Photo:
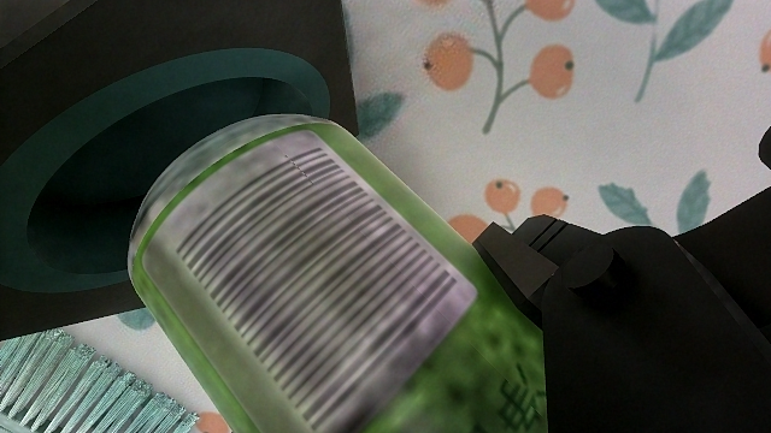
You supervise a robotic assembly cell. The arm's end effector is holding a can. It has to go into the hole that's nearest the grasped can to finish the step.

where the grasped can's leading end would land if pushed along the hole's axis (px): (236, 183)
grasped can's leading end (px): (248, 197)
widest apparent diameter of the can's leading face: 223 px
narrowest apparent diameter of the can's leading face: 122 px
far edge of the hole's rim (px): (240, 217)
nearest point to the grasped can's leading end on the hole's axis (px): (221, 200)
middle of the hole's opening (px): (208, 185)
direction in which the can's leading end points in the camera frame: [-0.69, -0.68, 0.24]
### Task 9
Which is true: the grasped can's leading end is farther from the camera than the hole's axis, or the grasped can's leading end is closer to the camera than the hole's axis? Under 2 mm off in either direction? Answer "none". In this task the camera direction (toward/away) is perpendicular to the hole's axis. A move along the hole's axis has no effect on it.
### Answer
farther
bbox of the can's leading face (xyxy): [129, 110, 326, 269]
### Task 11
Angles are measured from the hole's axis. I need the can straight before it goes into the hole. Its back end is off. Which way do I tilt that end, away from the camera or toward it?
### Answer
Away from the camera.
